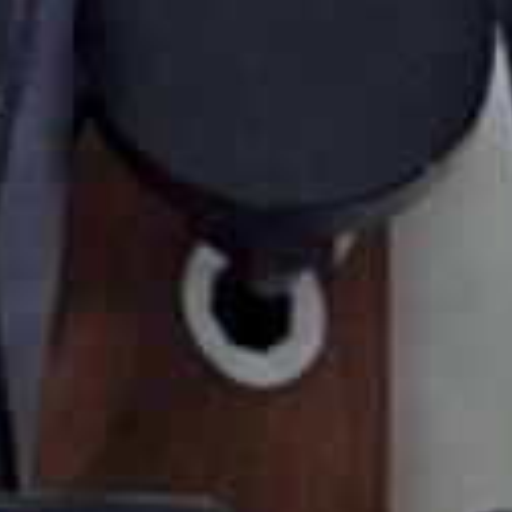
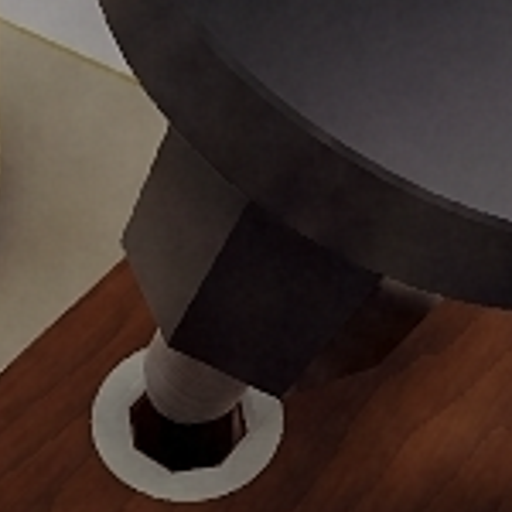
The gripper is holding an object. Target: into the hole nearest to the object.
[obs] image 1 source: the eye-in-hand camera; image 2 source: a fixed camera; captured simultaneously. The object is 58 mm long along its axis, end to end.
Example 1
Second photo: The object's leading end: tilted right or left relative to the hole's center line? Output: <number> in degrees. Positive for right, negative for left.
-16.1
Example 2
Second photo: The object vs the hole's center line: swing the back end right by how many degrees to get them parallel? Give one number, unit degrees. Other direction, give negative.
-16.1
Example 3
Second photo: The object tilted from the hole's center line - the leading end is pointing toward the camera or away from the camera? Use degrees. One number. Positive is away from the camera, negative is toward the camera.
10.9
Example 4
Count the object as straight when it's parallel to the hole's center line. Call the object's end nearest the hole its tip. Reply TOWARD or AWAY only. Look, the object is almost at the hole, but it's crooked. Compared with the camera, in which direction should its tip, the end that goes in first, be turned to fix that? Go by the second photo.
TOWARD
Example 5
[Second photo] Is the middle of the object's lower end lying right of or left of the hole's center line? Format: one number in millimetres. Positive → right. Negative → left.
0
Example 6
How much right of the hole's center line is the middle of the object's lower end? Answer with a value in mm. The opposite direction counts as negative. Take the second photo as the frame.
0
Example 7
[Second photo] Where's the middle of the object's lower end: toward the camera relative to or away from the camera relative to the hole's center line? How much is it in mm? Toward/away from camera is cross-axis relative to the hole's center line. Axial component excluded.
toward, 2 mm
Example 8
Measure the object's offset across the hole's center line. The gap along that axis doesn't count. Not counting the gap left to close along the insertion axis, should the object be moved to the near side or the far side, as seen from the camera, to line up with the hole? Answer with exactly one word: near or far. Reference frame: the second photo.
far
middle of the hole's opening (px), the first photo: (254, 301)
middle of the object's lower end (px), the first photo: (268, 268)
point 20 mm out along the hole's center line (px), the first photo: (310, 243)
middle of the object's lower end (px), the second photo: (182, 389)
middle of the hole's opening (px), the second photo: (187, 414)
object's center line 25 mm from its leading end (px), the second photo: (269, 256)
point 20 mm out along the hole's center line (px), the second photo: (187, 286)
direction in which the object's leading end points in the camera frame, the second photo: [-0.31, 0.56, 0.77]
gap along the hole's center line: 7 mm
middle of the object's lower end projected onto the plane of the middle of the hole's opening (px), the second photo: (183, 429)
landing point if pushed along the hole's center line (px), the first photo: (251, 286)
